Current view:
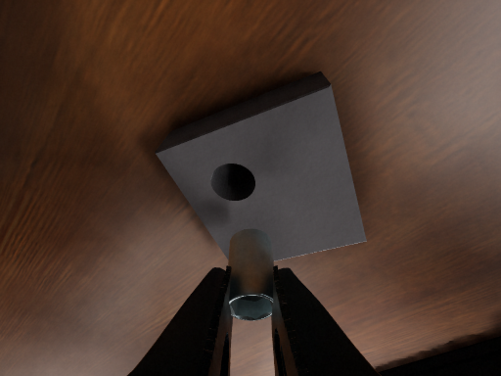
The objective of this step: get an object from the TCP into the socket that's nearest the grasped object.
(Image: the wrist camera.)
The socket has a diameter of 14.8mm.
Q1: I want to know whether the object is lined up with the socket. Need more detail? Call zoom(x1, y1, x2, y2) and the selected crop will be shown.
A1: zoom(130, 120, 380, 370)
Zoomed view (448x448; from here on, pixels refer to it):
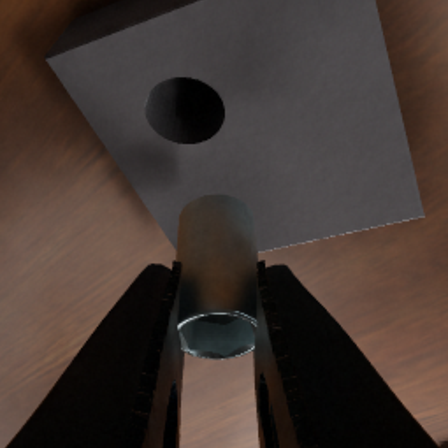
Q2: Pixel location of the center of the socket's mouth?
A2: (184, 112)
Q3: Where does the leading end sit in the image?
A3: (216, 218)
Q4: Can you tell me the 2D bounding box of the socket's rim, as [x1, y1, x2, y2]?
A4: [144, 77, 224, 144]
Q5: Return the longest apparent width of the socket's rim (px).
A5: 81 px
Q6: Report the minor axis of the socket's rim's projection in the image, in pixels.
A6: 66 px
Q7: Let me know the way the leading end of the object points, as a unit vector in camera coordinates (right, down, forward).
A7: [-0.01, -0.59, 0.81]
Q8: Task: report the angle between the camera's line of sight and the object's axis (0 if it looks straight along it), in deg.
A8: 48°
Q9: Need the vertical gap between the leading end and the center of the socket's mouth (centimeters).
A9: 1.64 cm
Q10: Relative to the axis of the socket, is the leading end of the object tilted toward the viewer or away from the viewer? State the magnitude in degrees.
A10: 0°
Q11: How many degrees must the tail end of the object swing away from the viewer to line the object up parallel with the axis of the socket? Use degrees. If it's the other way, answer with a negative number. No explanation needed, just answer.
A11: 0
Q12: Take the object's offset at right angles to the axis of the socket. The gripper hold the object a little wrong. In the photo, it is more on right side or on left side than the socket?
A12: Right side
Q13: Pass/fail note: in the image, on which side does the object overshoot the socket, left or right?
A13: Right
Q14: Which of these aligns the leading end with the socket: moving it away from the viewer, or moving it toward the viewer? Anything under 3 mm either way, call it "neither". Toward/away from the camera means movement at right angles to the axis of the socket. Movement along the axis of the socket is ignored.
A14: Toward
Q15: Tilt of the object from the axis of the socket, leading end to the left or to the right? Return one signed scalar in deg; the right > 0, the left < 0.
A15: -4
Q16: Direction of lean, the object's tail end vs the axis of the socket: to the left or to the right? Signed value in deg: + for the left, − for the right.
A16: -4
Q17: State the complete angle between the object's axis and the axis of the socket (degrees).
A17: 4°
